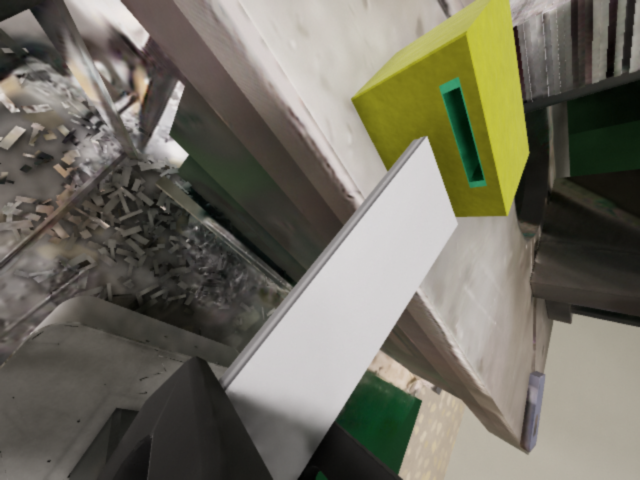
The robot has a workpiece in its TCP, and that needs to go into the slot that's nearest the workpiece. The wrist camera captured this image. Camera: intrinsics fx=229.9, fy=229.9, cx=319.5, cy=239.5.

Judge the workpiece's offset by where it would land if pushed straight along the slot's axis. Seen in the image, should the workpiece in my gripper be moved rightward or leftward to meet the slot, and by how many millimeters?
Rightward, 0.6 mm
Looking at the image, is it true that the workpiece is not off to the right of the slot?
Yes
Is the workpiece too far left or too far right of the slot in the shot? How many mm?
Left, 0.6 mm
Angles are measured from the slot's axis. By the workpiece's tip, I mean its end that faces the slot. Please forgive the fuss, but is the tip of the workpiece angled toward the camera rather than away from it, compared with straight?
Yes
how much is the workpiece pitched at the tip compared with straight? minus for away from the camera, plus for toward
+5°
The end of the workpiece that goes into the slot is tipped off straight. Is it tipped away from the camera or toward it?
toward
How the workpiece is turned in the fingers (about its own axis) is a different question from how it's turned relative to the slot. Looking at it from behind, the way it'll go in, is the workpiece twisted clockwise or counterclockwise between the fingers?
clockwise
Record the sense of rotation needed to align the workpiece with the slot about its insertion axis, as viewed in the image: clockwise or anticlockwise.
anticlockwise
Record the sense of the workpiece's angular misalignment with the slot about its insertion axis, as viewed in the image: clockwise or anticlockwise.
clockwise
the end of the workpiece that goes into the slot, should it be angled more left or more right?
left
